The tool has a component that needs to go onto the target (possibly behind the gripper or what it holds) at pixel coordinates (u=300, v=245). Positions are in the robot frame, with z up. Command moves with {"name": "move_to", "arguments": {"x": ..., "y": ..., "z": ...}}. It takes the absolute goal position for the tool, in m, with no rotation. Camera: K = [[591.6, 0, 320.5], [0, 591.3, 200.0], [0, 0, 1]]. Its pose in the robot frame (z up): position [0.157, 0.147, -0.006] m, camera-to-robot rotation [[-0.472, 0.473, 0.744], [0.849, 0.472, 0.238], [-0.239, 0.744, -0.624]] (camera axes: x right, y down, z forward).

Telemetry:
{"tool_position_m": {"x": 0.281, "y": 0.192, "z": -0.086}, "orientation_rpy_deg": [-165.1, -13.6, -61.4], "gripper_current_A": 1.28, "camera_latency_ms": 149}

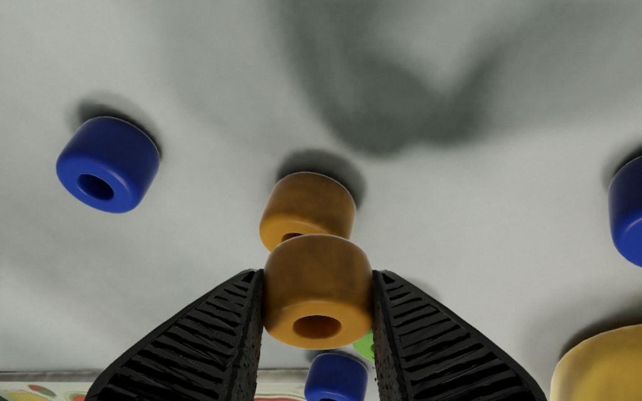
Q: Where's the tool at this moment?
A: {"x": 0.281, "y": 0.192, "z": -0.086}
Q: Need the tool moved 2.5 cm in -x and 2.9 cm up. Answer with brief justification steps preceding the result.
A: Now at {"x": 0.281, "y": 0.192, "z": -0.086}
Move by {"x": -0.025, "y": 0.000, "z": 0.029}
x: 0.281 - 0.025 = 0.256
y: 0.192 + 0.000 = 0.192
z: -0.086 + 0.029 = -0.057
=> {"name": "move_to", "arguments": {"x": 0.256, "y": 0.192, "z": -0.057}}
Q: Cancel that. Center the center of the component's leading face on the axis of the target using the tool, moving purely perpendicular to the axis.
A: {"name": "move_to", "arguments": {"x": 0.300, "y": 0.192, "z": -0.086}}
